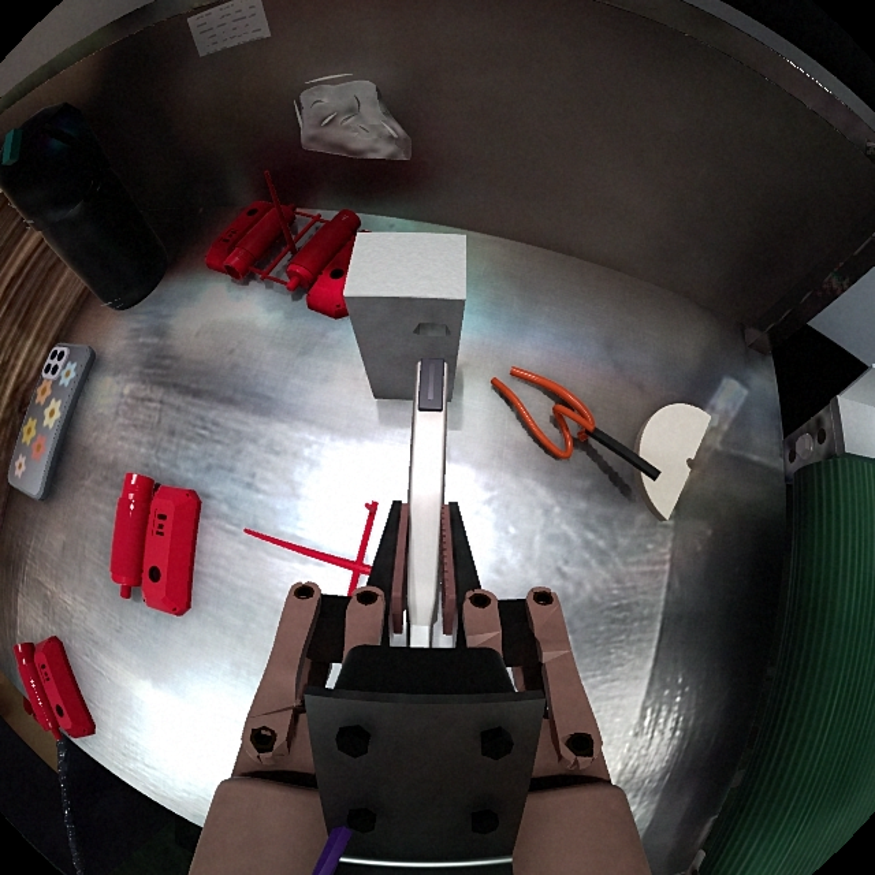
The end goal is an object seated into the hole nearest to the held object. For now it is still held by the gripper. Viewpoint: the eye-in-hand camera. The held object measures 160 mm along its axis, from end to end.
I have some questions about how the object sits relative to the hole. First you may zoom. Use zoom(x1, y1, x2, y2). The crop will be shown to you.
zoom(330, 300, 550, 520)
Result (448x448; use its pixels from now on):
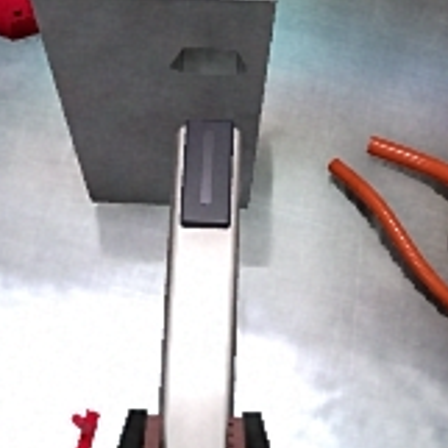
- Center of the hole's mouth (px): (208, 61)
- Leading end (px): (208, 126)
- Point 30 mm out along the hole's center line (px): (202, 170)
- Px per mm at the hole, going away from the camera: 2.2
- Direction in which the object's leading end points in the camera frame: [0.04, -0.95, 0.31]
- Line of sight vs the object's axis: 61°
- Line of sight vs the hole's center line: 56°
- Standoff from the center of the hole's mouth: 12.8 mm
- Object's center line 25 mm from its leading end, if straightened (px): (203, 219)
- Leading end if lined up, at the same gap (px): (206, 106)
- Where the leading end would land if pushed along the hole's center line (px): (211, 83)
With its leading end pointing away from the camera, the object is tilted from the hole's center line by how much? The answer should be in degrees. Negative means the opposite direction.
0
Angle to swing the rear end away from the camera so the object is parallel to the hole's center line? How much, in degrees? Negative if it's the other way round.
0
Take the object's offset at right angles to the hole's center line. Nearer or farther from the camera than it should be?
farther
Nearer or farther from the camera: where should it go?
nearer
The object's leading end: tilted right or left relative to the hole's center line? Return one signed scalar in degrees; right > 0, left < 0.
0
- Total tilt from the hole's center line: 0°
